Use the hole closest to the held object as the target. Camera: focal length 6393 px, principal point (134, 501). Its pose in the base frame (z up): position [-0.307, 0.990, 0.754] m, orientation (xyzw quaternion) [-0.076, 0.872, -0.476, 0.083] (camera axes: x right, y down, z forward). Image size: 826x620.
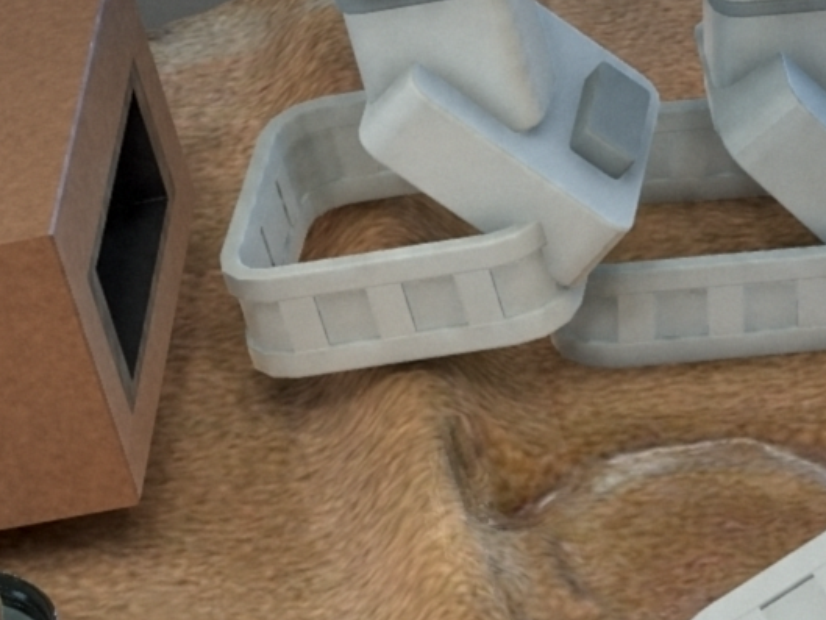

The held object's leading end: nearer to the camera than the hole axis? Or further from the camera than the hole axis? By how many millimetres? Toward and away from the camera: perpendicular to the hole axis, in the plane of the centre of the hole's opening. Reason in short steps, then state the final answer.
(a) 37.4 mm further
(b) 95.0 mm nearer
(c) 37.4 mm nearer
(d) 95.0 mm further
Leading end at (255, 243), hole at (132, 232)
Gap along the axis ≈ 18.5 mm
Pushed straight in, it lands at (176, 258)
Its miss has a component of 37.4 px further from the camera
Scale that way ≈ 1.0 px/mm
Offset = 37.4 / 1.0 = 37.4 mm
Answer: a

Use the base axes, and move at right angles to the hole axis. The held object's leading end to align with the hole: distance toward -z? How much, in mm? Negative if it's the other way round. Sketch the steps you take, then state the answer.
Move toward the bottom of the picture ≈ -7.5 mm, along [-0.23, 0.45, -0.86]
Move further from the camera ≈ -37.3 mm, along [0.00, -0.88, -0.47]
z: -7.5 × -0.86 + -37.3 × -0.47 = 24.0 mm
Answer: -24.0

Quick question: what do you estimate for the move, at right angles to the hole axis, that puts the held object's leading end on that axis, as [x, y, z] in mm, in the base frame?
[1.7, 29.6, 23.9]

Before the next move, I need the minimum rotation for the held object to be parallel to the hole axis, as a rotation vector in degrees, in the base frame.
[1, -1, 5]

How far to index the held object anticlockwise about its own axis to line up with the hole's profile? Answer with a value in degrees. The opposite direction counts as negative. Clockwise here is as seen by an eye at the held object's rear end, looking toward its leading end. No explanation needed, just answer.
-1

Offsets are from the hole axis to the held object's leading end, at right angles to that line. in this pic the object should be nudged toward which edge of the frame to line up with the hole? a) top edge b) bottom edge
a

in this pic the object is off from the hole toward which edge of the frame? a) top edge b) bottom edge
b

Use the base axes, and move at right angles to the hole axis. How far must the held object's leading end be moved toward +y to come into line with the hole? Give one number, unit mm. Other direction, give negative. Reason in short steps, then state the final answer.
Move toward the bottom of the picture ≈ -7.5 mm, along [-0.23, 0.45, -0.86]
Move further from the camera ≈ -37.3 mm, along [0.00, -0.88, -0.47]
y: -7.5 × 0.45 + -37.3 × -0.88 = 29.4 mm
Answer: +29.4

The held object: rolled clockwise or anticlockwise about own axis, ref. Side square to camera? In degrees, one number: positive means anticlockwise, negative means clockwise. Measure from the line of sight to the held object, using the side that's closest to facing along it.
+30

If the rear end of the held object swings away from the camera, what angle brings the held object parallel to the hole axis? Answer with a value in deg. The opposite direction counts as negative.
+5

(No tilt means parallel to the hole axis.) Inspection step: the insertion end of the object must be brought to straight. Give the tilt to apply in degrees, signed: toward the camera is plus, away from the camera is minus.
5°

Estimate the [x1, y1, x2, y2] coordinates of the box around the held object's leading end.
[214, 121, 294, 368]

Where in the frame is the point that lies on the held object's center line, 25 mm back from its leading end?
(361, 227)

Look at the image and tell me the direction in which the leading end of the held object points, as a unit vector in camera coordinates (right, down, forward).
[-0.94, 0.14, 0.31]

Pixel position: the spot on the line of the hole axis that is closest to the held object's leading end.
(214, 217)

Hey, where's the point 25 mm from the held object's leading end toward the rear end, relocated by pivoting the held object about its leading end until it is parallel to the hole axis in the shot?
(363, 223)

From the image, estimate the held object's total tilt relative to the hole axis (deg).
5
